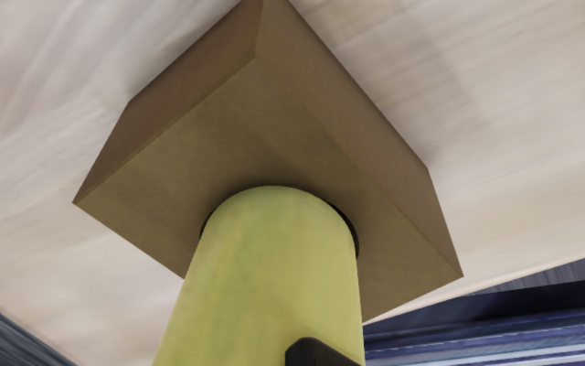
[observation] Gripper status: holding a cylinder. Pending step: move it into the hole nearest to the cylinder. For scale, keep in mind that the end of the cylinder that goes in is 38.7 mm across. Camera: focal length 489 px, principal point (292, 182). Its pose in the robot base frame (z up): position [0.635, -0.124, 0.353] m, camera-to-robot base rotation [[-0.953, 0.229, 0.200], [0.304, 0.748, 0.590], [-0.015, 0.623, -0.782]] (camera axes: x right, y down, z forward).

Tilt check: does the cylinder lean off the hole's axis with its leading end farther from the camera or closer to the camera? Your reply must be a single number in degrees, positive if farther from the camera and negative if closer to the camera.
10

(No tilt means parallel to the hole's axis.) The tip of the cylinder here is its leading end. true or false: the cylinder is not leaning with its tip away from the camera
false

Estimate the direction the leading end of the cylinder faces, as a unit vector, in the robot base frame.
[0.02, 0.17, -0.98]

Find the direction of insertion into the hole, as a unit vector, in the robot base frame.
[0.00, 0.00, -1.00]

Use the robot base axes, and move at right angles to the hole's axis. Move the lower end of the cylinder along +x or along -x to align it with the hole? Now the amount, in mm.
+x, 1.1 mm

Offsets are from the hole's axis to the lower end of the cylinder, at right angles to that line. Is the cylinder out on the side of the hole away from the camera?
No

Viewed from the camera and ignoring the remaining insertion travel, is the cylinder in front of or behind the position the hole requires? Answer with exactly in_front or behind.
in_front

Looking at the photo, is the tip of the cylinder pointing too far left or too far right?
It's pointing too far right.
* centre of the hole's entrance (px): (279, 249)
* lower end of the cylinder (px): (278, 251)
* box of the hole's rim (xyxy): [199, 187, 359, 299]
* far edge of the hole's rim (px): (276, 300)
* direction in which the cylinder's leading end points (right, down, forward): [0.05, -0.48, 0.88]
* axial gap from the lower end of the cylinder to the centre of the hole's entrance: 4.3 mm
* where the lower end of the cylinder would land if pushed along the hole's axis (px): (279, 239)
